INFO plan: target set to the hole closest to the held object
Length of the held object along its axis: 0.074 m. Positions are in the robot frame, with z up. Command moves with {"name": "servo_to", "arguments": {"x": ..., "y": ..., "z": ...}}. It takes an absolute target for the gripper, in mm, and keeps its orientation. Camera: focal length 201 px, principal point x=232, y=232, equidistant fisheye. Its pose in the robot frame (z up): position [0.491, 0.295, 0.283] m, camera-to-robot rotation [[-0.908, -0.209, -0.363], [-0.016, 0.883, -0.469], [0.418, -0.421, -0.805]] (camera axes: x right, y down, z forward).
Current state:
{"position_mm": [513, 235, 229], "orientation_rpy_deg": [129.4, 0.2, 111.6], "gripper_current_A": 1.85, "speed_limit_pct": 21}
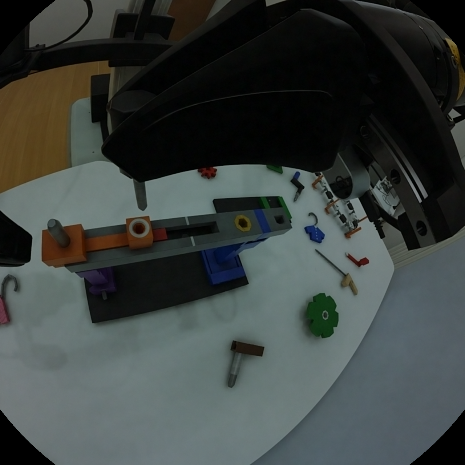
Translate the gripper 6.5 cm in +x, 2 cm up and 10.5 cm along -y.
{"name": "servo_to", "arguments": {"x": 578, "y": 130, "z": 249}}

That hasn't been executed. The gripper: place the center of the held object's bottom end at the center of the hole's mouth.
{"name": "servo_to", "arguments": {"x": 515, "y": 236, "z": 204}}
